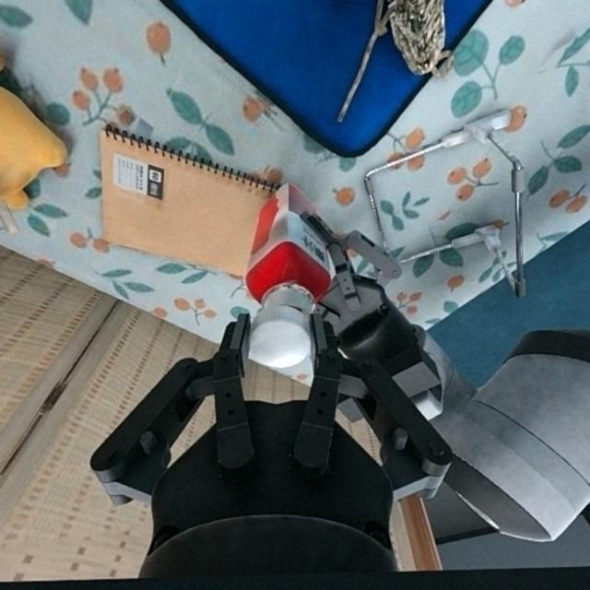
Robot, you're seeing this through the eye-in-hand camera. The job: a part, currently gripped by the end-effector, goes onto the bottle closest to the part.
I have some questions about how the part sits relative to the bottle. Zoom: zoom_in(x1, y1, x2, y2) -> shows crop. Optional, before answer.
zoom_in(210, 270, 340, 400)
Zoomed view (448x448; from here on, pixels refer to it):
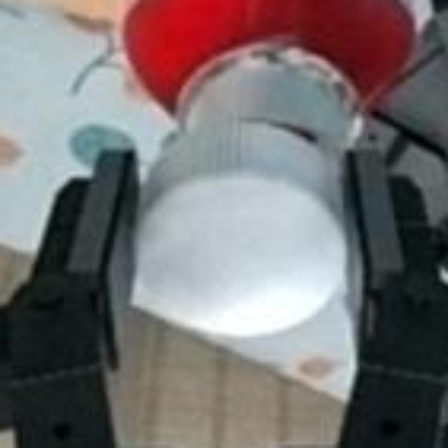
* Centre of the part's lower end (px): x=242, y=205
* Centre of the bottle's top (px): x=268, y=177
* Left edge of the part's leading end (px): x=140, y=204
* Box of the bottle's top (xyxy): [188, 117, 348, 230]
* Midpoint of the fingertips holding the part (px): x=241, y=204
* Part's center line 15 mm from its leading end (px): x=240, y=254
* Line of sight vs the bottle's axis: 45°
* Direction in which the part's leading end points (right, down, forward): [-0.02, -0.52, 0.85]
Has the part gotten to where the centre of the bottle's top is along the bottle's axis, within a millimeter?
No
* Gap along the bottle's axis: 8 mm
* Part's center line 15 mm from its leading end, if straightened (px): x=240, y=263
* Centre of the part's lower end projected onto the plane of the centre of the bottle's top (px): x=243, y=178
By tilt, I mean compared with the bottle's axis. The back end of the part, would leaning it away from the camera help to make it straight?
Yes
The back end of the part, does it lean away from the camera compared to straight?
No
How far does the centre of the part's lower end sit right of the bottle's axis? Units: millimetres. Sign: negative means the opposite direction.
-5
